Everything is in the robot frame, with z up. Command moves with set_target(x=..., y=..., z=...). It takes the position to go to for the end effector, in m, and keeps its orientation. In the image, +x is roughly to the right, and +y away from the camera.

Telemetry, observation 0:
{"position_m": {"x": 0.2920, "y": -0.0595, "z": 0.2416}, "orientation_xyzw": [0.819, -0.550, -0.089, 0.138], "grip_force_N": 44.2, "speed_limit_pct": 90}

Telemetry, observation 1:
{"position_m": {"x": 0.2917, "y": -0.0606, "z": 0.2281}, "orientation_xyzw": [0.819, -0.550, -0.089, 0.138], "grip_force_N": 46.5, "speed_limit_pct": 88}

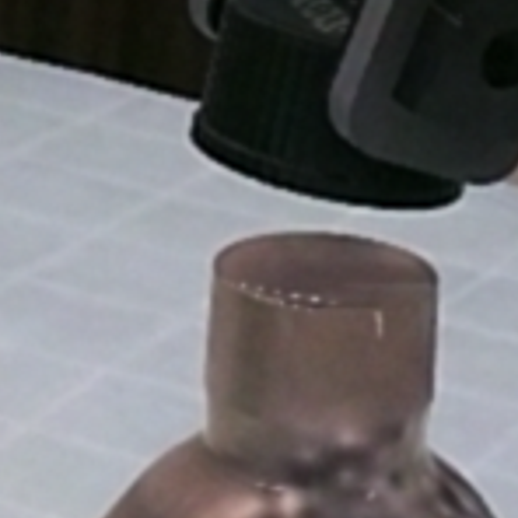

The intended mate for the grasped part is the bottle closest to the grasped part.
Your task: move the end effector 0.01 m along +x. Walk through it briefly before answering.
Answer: Now at {"x": 0.2917, "y": -0.0606, "z": 0.2281}
Move by {"x": 0.0100, "y": 0.0000, "z": 0.0000}
x: 0.2917 + 0.0100 = 0.3017
y: -0.0606 + 0.0000 = -0.0606
z: 0.2281 + 0.0000 = 0.2281
Answer: set_target(x=0.3017, y=-0.0606, z=0.2281)
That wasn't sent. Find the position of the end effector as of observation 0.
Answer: {"x": 0.2920, "y": -0.0595, "z": 0.2416}
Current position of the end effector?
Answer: {"x": 0.2917, "y": -0.0606, "z": 0.2281}
